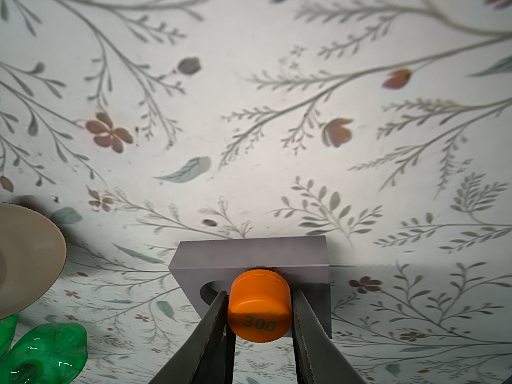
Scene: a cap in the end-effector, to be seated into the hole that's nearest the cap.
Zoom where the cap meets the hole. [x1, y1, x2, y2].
[190, 164, 410, 384]
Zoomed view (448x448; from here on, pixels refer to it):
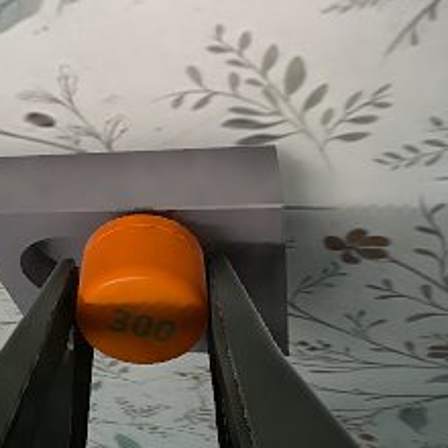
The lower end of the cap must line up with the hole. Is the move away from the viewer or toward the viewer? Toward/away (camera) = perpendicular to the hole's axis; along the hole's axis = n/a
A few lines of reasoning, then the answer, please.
Leading end at (143, 261), hole at (80, 273)
Gap along the axis ≈ 6.4 mm
Pushed straight in, it lands at (145, 238)
Its miss has a component of 45.4 px toward the viewer
Scale that way ≈ 1.96 px/mm
Offset = 45.4 / 1.96 = 23.2 mm
Answer: Away
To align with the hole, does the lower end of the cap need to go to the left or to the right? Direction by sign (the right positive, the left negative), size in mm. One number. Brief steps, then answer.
Leading end at (143, 261), hole at (80, 273)
Gap along the axis ≈ 6.4 mm
Pushed straight in, it lands at (145, 238)
Its miss has a component of 58.3 px to the right
Scale that way ≈ 3.61 px/mm
Offset = 58.3 / 3.61 = 16.1 mm
Answer: -16.1
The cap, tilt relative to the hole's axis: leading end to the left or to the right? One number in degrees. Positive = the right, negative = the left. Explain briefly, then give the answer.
Leading end at (143, 261)
10 mm back along its center line: (142, 294)
If it were straight, that would be at (138, 300)
The difference has a component of 2.2 px to the right
At about 4.27 px/mm, that's 2.2 / 4.27 = 0.5 mm
Its rear end leans asin(0.5 / 10) = 3° that way, so its leading end points to the left
Answer: -3
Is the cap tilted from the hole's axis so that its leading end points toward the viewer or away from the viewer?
Away
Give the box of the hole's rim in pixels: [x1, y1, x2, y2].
[19, 236, 141, 304]
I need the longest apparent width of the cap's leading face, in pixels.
120
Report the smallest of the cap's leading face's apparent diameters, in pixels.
90
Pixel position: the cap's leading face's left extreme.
(83, 253)
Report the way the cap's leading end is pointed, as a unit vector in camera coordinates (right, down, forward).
[0.03, -0.39, 0.92]
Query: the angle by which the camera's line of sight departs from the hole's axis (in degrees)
62
